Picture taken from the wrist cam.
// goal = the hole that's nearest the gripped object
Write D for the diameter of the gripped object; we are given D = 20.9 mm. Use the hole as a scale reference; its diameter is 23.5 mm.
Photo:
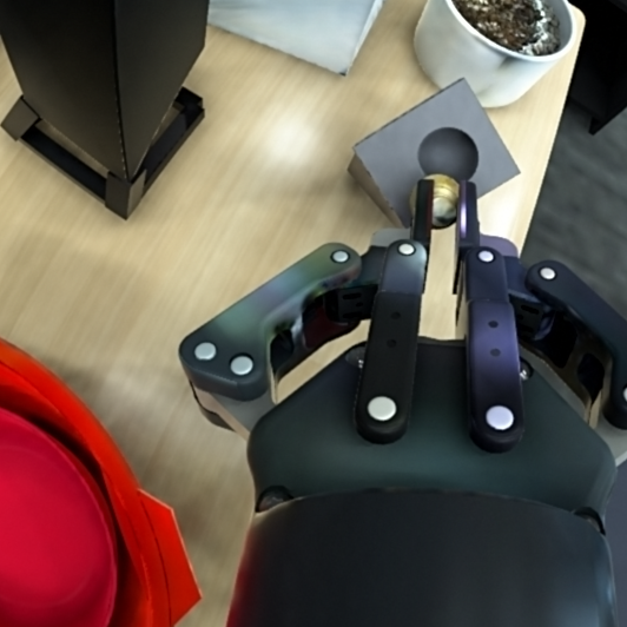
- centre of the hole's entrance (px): (447, 158)
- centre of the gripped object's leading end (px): (437, 202)
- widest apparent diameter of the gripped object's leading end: 55 px
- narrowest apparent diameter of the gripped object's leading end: 54 px
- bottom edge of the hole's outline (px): (447, 188)
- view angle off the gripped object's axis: 7°
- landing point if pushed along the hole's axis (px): (437, 200)

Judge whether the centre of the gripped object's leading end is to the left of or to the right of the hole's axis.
left

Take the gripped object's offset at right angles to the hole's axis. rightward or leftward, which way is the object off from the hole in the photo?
leftward

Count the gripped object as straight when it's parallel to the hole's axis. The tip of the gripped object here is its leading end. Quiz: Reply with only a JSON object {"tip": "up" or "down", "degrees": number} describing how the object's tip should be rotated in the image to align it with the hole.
{"tip": "up", "degrees": 5}

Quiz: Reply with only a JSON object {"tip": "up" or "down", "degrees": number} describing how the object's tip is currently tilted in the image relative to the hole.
{"tip": "down", "degrees": 5}

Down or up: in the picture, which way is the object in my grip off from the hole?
down

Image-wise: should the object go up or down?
Up
